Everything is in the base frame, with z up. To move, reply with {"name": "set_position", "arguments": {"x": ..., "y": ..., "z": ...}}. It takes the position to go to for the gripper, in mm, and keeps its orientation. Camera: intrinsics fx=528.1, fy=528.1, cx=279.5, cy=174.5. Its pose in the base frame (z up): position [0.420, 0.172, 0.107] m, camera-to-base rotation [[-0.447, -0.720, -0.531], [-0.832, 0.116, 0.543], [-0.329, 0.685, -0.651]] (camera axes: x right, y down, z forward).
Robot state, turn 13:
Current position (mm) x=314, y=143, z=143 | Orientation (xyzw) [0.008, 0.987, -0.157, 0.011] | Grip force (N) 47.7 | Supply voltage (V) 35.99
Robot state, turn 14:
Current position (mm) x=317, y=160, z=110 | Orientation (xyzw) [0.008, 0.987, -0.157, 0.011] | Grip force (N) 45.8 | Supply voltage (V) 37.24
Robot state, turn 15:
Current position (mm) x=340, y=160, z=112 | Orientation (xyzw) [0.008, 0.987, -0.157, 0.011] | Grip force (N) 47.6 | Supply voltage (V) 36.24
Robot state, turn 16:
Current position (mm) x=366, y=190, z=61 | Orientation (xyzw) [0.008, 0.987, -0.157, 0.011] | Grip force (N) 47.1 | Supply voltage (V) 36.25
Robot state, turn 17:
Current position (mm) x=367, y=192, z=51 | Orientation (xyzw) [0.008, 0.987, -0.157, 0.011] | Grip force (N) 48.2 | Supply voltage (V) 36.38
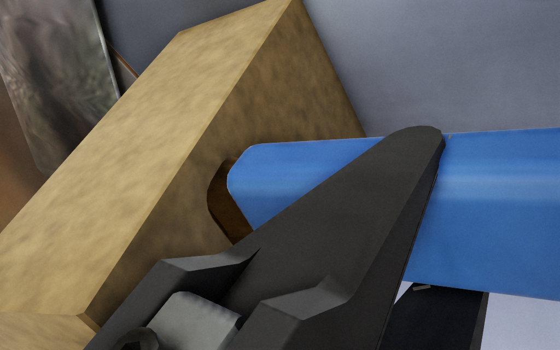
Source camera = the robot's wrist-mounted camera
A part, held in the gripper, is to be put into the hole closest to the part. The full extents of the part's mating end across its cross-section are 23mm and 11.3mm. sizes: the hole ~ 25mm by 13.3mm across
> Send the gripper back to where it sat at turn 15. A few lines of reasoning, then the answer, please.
Now at x=367, y=192, z=51
Move by x=-27, y=-32, z=61
x: 367 - 27 = 340
y: 192 - 32 = 160
z: 51 + 61 = 112
So: {"name": "set_position", "arguments": {"x": 340, "y": 160, "z": 112}}
